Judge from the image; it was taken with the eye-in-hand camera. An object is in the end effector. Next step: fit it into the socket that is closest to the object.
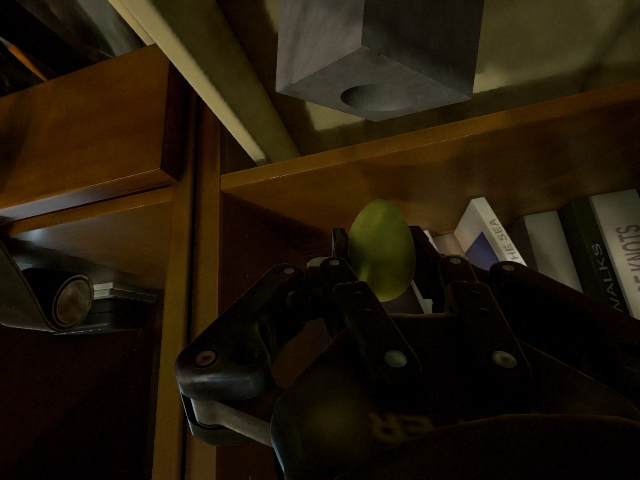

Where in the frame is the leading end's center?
(380, 200)

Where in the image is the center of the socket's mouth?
(379, 99)

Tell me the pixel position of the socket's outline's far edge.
(378, 111)

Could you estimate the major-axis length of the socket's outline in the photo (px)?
80 px

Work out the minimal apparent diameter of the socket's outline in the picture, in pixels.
27 px

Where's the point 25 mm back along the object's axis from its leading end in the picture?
(379, 245)

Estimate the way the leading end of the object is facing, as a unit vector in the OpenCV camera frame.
[0.06, -0.97, 0.21]

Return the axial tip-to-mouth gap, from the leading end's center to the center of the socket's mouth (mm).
49.6 mm

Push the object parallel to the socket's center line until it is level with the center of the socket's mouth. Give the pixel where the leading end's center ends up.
(389, 104)

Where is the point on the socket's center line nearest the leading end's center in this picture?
(369, 198)

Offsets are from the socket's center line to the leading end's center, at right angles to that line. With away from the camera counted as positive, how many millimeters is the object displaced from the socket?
7.3 mm

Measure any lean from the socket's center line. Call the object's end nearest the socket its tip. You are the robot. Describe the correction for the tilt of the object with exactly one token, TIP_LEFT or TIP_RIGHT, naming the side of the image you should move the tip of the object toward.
TIP_RIGHT

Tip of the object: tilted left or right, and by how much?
Left by 4°

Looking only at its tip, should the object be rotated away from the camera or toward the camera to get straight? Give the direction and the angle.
Toward the camera, 19°

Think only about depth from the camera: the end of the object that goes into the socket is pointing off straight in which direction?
Away from the camera

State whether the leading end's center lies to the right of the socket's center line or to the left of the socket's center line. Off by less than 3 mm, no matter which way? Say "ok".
right

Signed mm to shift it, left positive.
5.5 mm
